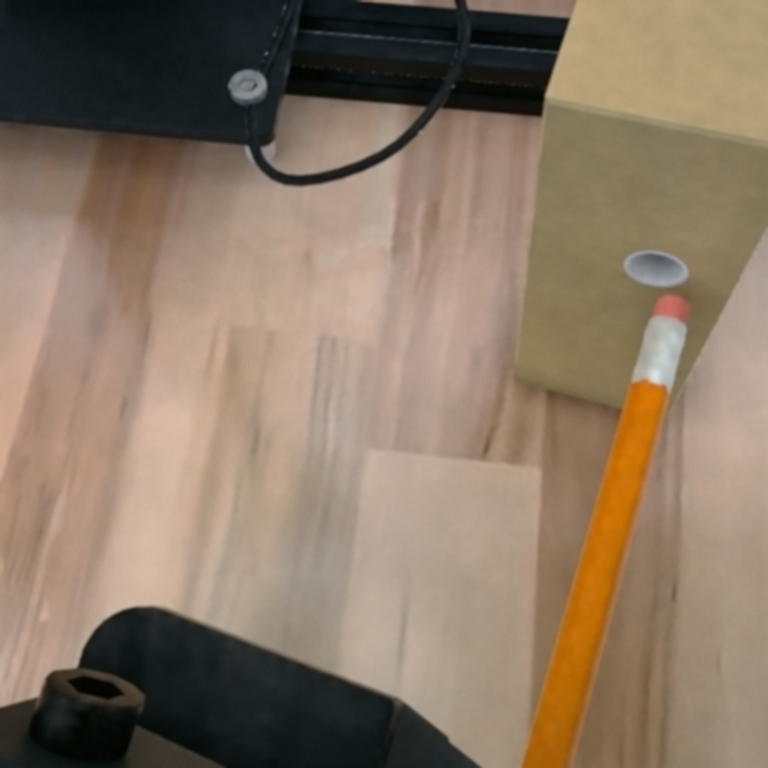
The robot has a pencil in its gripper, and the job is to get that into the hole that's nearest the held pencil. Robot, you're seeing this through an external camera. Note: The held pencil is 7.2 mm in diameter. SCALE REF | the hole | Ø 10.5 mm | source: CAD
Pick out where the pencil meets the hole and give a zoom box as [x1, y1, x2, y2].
[508, 180, 768, 440]
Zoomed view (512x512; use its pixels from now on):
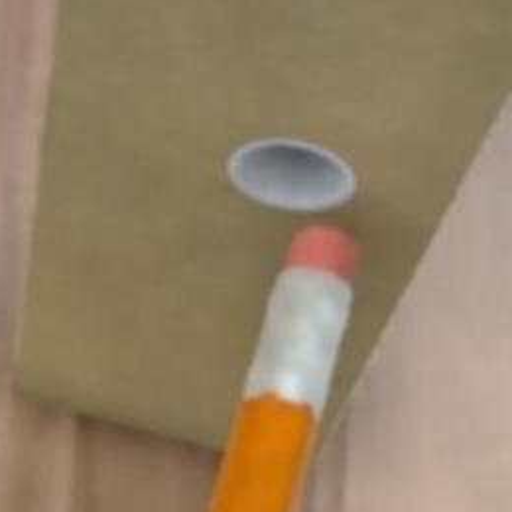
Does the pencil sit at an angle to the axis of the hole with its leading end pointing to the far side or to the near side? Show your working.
If it were straight, the pencil would be seen about 59° from end-on
It's seen about 57° from end-on
Its tail end leans 59 - 57 = 2° to the near side, so its leading end points to the far side
Answer: Far side
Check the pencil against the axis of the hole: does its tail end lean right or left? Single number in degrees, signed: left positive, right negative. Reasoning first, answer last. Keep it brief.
Leading end at (326, 240)
20 mm back along its center line: (277, 420)
If it were straight, that would be at (282, 425)
The difference has a component of 6.7 px left
At about 11.41 px/mm, that's 6.7 / 11.41 = 0.6 mm
Its tail end leans asin(0.6 / 20) = 2° that way, so its leading end points right
Answer: 2
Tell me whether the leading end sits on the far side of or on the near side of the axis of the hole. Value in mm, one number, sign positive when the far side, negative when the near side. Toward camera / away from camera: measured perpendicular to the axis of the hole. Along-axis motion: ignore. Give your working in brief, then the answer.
Leading end at (326, 240), hole at (291, 176)
Gap along the axis ≈ 3.5 mm
Pushed straight in, it lands at (334, 209)
Its miss has a component of 24.2 px to the far side
Scale that way ≈ 5.69 px/mm
Offset = 24.2 / 5.69 = 4.3 mm
Answer: 4.3
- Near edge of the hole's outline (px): (297, 145)
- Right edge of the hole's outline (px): (348, 187)
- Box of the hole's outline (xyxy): [234, 144, 348, 207]
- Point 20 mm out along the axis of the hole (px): (245, 360)
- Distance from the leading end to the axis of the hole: 6.3 mm
